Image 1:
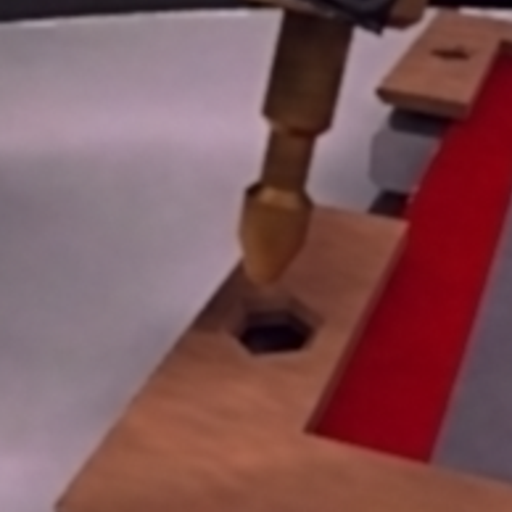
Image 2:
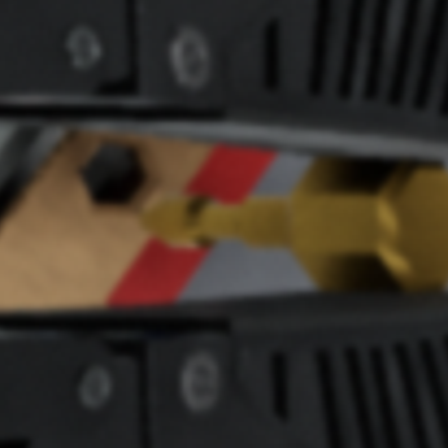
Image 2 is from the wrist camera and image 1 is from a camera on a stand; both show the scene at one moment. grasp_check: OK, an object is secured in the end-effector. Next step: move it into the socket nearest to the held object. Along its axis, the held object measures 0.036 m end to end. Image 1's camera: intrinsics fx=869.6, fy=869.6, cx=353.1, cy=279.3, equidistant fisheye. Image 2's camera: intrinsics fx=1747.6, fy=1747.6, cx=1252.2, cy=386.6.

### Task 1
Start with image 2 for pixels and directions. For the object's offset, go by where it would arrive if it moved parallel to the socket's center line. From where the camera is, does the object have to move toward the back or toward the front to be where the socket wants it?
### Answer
back

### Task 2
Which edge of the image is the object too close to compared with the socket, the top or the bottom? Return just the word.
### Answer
bottom

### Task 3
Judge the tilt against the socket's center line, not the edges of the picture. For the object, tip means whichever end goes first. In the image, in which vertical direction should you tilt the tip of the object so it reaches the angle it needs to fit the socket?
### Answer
Up

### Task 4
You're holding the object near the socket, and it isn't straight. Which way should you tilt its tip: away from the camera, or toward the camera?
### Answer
away
